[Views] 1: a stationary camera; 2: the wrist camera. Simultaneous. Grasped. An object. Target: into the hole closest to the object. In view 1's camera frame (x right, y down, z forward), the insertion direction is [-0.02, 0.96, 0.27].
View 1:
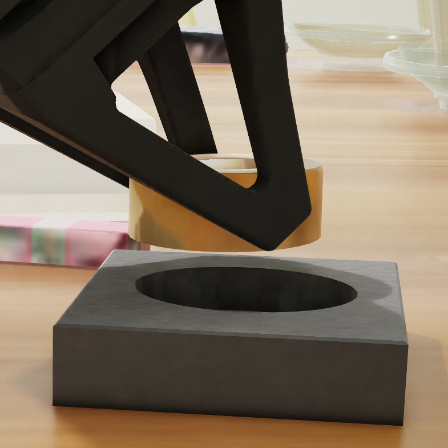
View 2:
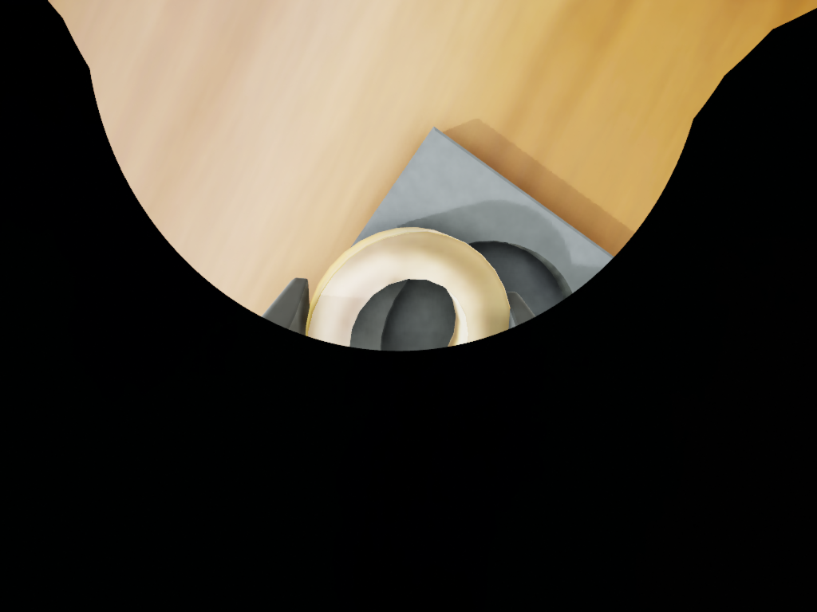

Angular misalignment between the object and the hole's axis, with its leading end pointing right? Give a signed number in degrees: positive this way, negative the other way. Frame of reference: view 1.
2
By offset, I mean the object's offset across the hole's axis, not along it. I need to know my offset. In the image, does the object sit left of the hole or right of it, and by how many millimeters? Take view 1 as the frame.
Left of it, 5 mm
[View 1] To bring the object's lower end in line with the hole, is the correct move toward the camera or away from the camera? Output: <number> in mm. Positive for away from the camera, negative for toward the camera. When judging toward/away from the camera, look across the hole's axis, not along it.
-20
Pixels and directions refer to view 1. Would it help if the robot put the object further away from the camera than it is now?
No
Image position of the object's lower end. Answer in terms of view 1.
(224, 234)
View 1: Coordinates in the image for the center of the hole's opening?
(245, 288)
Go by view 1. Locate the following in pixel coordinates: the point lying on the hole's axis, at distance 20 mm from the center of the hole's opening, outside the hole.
(248, 202)
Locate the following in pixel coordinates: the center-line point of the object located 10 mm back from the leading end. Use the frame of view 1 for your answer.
(224, 193)
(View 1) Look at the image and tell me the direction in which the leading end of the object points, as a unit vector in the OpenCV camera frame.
[0.01, 0.96, 0.28]
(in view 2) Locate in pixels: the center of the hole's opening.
(480, 341)
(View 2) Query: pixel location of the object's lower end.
(400, 324)
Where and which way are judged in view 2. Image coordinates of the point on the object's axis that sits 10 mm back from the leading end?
(400, 332)
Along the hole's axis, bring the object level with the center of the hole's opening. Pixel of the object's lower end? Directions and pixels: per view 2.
(399, 319)
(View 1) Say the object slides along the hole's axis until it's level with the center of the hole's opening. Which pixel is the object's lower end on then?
(223, 269)
